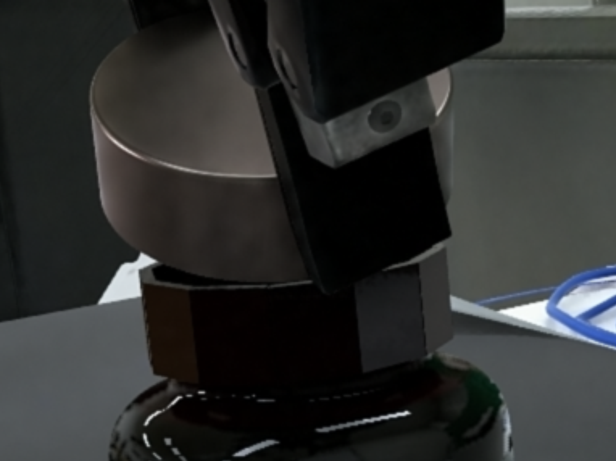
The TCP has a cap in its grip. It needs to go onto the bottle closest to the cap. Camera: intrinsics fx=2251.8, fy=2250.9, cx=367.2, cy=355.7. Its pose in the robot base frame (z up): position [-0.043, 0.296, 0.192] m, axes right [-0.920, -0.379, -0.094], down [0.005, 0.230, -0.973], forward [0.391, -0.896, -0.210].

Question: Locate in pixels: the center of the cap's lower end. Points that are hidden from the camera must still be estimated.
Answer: [276, 182]
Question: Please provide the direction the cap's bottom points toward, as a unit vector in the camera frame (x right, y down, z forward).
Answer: [0.02, 0.80, 0.60]
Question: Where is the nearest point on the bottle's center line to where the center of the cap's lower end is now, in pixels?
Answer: [283, 182]
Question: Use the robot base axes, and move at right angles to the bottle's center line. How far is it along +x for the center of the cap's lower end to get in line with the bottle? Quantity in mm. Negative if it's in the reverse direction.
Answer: -0.9
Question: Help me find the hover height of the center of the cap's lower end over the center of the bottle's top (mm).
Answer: 11.9
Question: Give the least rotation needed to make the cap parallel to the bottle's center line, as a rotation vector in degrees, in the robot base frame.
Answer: [21, 13, 0]
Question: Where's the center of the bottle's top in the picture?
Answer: [290, 257]
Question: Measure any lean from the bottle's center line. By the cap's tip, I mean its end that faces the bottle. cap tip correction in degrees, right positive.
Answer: 3
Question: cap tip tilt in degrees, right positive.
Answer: -3
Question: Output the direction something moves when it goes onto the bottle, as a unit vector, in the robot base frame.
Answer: [0.00, 0.00, -1.00]
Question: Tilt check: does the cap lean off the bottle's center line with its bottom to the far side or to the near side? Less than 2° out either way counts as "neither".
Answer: far side
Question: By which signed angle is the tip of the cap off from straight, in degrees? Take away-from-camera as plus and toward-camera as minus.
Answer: +25°
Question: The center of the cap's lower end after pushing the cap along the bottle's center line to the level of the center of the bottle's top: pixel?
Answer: [284, 258]
